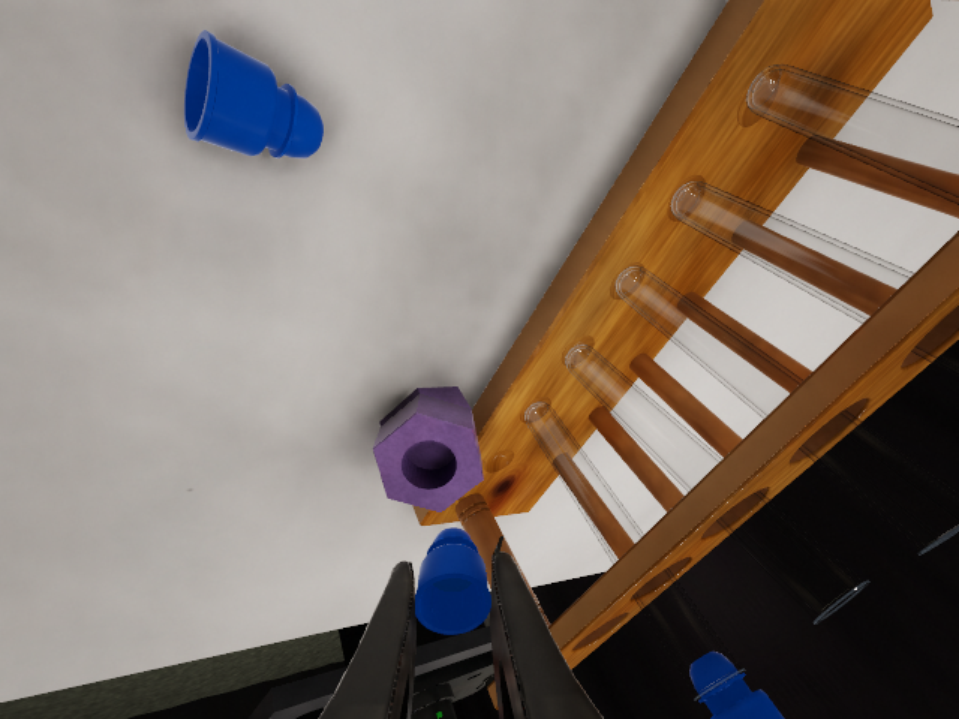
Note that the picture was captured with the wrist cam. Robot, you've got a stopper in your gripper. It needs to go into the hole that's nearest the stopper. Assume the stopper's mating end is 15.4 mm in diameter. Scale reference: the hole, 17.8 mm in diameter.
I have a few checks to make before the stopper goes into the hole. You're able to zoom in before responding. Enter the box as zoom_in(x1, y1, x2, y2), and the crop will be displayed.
zoom_in(300, 420, 550, 670)
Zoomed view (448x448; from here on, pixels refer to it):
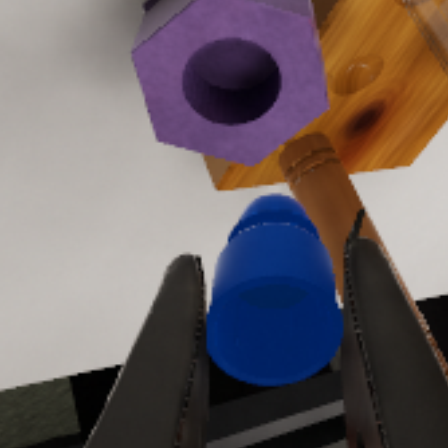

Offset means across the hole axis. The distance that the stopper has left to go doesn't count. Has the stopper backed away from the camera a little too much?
Yes

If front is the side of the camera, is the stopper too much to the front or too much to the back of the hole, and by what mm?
Too much to the back, 2.1 mm.

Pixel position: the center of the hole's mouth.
(231, 82)

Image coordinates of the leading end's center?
(274, 215)

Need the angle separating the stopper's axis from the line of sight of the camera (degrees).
39.6 degrees

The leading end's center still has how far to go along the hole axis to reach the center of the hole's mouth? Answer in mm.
31.5 mm

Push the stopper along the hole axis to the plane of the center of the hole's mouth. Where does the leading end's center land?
(275, 94)

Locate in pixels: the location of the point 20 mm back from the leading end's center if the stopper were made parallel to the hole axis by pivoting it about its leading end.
(273, 333)
